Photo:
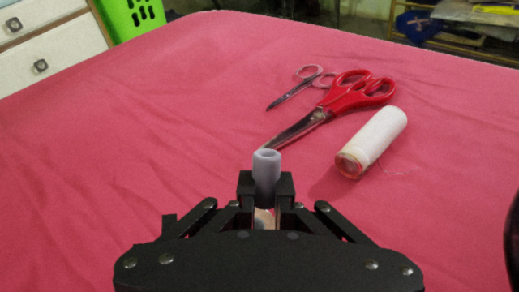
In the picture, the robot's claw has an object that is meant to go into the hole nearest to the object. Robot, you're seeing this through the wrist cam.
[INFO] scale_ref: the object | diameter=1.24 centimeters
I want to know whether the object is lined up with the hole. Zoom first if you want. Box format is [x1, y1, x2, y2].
[180, 100, 340, 260]
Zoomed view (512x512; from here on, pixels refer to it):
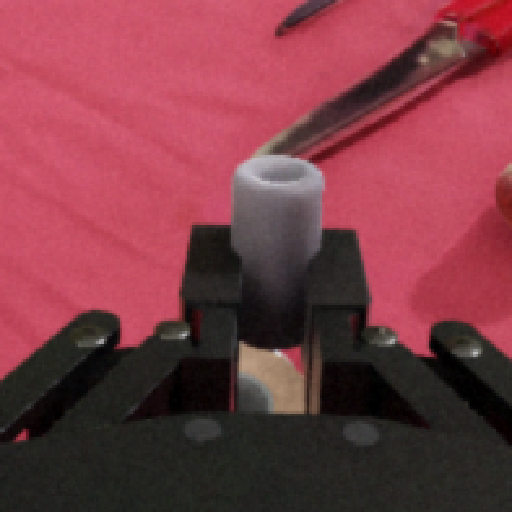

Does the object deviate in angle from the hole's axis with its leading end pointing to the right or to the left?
Left

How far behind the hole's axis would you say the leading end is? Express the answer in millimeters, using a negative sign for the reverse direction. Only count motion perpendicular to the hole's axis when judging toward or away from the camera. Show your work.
Leading end at [272, 329], hole at [225, 410]
Gap along the axis ≈ 18.0 mm
Pushed straight in, it lands at [287, 407]
Its miss has a component of 11.0 px toward the viewer
Scale that way ≈ 5.21 px/mm
Offset = 11.0 / 5.21 = 2.1 mm
Answer: -2.1

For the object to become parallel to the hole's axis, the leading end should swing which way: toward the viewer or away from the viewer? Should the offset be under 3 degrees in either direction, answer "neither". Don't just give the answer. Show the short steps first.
Leading end at [272, 329]
20 mm back along its center line: [277, 204]
If it were straight, that would be at [253, 229]
The difference has a component of 26.4 px away from the viewer
At about 5.03 px/mm, that's 26.4 / 5.03 = 5.2 mm
Its top leans asin(5.2 / 20) = 15° that way, so its leading end points toward the viewer
Answer: Away
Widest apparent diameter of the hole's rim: 87 px
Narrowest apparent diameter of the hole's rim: 69 px
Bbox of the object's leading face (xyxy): [229, 307, 314, 353]
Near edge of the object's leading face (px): [281, 353]
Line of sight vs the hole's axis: 39 degrees
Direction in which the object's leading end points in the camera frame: [-0.03, 0.92, 0.38]
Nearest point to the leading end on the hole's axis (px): [206, 333]
